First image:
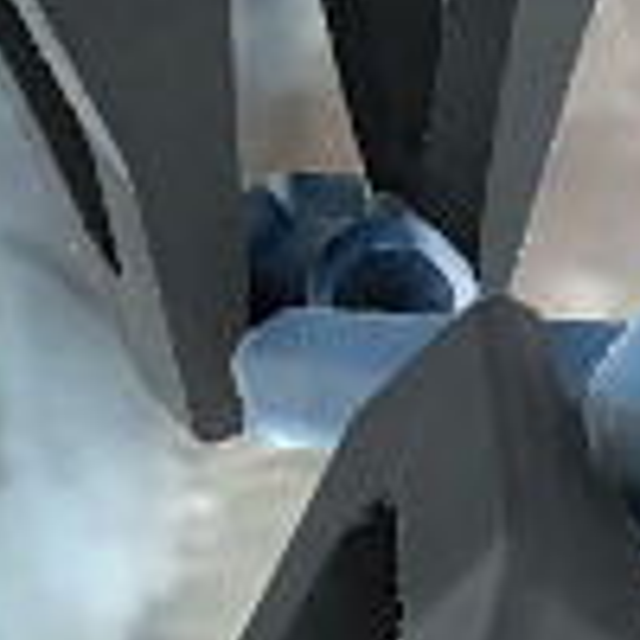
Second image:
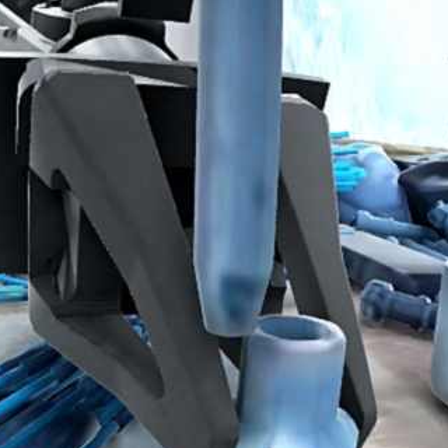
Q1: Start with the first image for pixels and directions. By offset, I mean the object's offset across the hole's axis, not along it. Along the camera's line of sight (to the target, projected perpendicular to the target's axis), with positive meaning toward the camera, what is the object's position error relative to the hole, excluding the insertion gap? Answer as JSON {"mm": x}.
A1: {"mm": 9.8}
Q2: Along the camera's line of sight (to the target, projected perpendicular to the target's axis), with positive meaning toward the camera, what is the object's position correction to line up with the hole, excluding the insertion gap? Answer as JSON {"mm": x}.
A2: {"mm": -9.8}
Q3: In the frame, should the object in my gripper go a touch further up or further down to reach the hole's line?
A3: up
